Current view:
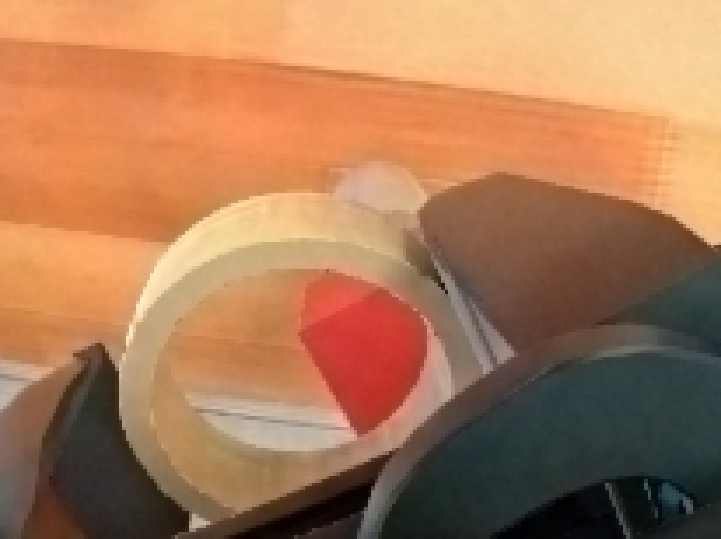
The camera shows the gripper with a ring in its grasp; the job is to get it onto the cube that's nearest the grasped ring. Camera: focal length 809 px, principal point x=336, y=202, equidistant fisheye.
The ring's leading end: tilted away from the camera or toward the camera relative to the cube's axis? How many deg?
Toward, 9.7 degrees
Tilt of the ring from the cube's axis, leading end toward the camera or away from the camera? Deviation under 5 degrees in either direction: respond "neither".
Toward
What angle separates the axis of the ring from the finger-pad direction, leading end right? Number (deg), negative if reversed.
0.2
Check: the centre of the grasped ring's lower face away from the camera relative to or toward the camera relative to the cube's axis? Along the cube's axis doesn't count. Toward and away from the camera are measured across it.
Toward
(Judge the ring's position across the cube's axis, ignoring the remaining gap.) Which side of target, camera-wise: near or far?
Near.
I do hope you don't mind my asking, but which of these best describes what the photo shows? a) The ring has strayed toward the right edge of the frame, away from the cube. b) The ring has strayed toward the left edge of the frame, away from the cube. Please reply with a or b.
b
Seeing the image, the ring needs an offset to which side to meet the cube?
The right
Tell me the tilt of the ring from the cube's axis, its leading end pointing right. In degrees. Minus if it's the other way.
-4.2
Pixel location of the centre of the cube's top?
x=412, y=367
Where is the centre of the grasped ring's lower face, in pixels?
x=298, y=344
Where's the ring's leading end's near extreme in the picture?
x=285, y=190
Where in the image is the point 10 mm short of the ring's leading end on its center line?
x=300, y=385
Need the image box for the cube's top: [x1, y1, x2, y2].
[294, 252, 525, 470]
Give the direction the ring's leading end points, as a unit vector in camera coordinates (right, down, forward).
[-0.07, -0.32, 0.95]
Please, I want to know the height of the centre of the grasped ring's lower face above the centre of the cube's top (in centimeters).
3.19 cm
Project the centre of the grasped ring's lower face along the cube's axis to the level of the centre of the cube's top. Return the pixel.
x=309, y=280
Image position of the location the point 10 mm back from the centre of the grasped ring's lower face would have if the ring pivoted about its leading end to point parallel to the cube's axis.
x=293, y=373
